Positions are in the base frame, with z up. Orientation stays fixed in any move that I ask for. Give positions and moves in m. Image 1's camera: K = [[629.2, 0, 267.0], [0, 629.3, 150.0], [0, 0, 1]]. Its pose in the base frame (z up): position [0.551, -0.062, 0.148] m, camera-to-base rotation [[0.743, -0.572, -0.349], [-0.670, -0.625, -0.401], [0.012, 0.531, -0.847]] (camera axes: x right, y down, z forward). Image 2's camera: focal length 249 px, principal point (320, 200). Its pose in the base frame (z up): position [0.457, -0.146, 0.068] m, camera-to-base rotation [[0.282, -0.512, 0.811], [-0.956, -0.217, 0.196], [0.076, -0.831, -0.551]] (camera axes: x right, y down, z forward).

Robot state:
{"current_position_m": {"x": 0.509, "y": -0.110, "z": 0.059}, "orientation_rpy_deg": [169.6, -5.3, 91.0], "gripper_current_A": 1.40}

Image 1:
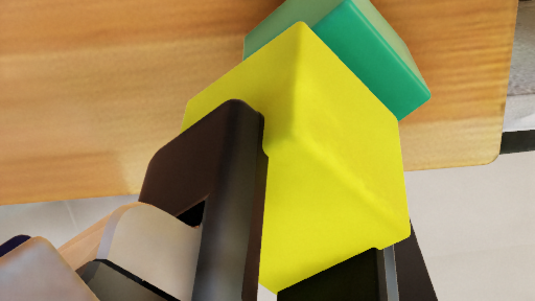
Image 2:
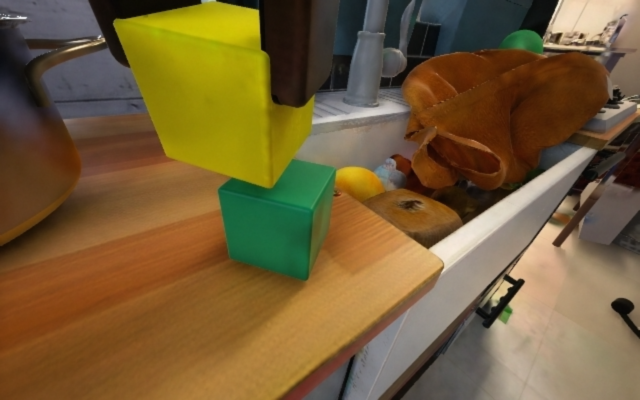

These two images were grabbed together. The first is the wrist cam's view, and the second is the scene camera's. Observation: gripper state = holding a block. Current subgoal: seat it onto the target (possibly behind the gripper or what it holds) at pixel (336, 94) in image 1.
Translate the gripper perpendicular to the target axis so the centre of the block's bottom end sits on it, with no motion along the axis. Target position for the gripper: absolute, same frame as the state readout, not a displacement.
{"x": 0.515, "y": -0.119, "z": 0.059}
